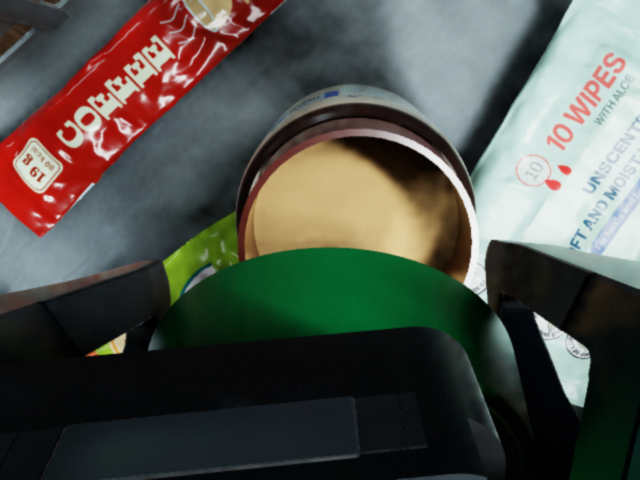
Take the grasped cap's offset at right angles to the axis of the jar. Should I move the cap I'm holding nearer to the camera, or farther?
I should move it nearer.

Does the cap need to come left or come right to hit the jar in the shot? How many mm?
Right, 6.6 mm

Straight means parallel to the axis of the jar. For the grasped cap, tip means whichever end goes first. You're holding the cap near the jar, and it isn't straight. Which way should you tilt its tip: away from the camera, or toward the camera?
away
